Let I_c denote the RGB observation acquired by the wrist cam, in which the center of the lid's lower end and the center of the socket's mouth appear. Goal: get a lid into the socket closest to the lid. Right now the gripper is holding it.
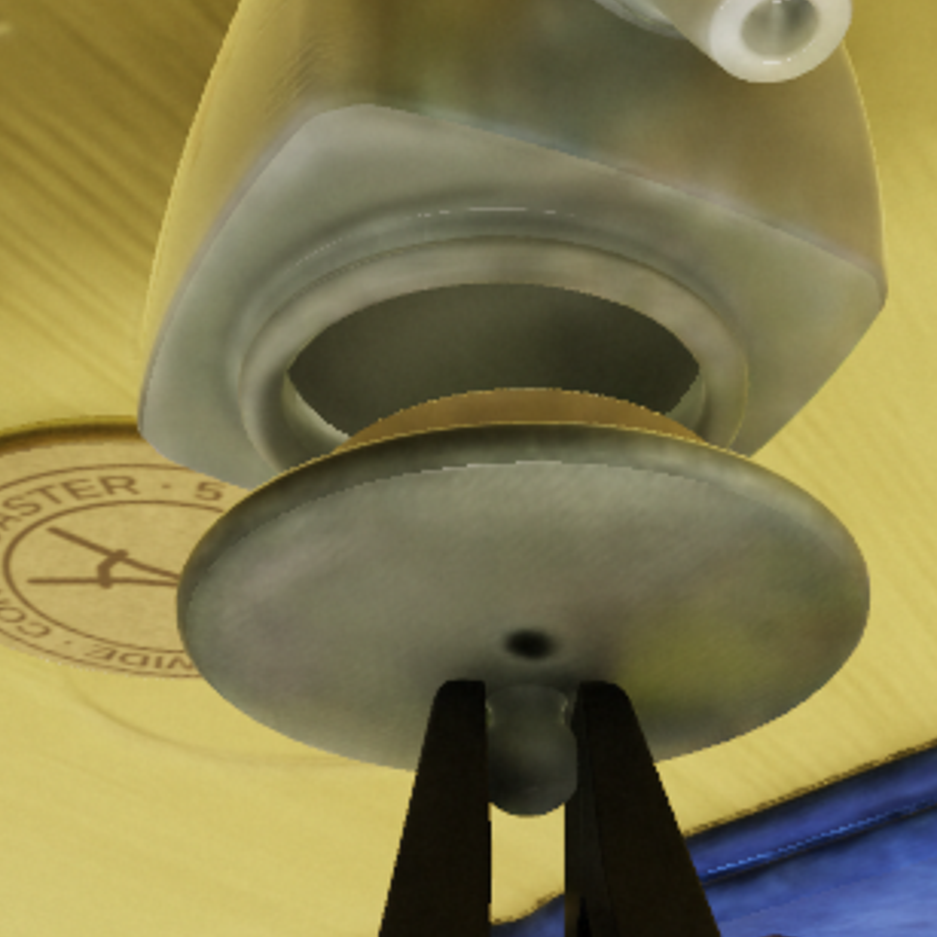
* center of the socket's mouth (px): (496, 423)
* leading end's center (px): (521, 513)
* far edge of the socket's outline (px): (499, 531)
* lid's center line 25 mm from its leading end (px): (528, 790)
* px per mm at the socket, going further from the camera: 5.9
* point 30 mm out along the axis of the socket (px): (499, 716)
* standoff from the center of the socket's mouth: 15 mm
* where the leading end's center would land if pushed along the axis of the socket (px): (518, 367)

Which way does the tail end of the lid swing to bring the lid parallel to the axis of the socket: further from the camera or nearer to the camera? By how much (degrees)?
further, 1.4 deg

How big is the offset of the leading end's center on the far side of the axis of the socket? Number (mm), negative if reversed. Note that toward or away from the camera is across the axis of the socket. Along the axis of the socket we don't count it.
-9

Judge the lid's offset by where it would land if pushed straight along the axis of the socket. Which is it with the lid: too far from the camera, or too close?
Too close to the camera, 9 mm.
